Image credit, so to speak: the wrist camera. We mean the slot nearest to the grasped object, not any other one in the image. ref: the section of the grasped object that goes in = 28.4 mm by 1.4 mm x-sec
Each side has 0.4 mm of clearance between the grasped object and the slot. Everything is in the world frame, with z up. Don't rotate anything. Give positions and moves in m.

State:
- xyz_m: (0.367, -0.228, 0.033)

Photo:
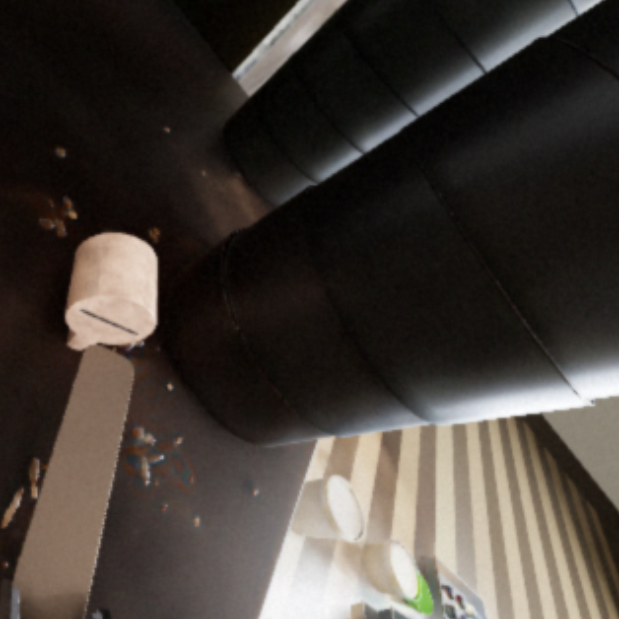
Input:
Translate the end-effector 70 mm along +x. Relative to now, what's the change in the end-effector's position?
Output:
(0.070, 0.000, 0.000)
